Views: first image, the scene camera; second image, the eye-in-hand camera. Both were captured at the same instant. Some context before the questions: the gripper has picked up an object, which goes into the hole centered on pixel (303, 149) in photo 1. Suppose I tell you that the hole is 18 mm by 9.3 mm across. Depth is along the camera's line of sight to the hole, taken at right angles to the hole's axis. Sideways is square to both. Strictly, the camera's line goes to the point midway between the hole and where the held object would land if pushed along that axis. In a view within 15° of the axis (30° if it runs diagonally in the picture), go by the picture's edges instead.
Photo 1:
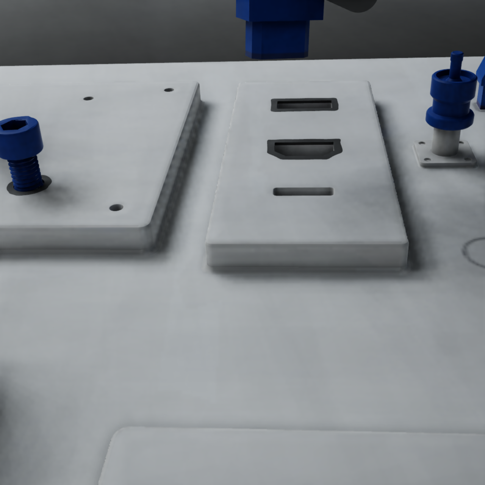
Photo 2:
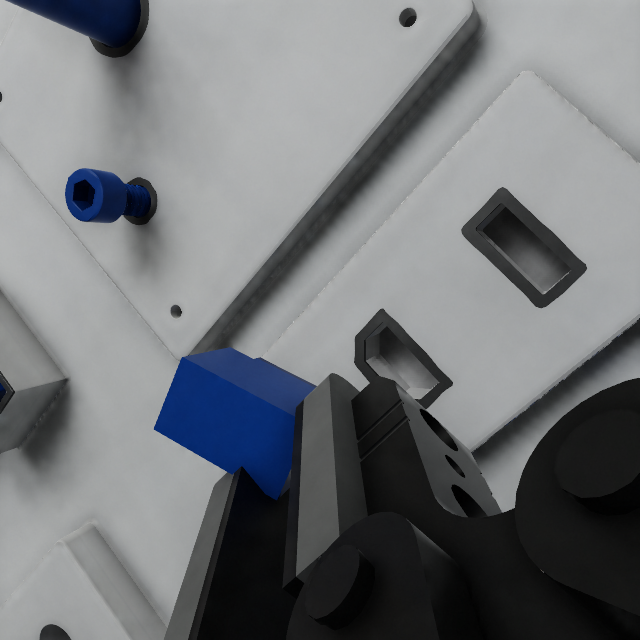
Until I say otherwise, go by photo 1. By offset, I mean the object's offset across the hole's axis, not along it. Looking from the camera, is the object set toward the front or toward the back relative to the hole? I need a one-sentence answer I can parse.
It is set toward the front.

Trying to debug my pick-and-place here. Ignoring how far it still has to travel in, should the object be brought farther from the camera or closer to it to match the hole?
Farther

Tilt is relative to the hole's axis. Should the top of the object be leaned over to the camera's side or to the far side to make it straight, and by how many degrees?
To the camera's side, 9 degrees.

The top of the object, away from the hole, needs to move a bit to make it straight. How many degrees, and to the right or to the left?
3° to the left

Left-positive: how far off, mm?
7.4 mm

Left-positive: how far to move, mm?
-7.4 mm

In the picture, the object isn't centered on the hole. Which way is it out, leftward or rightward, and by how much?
Leftward, 7.4 mm
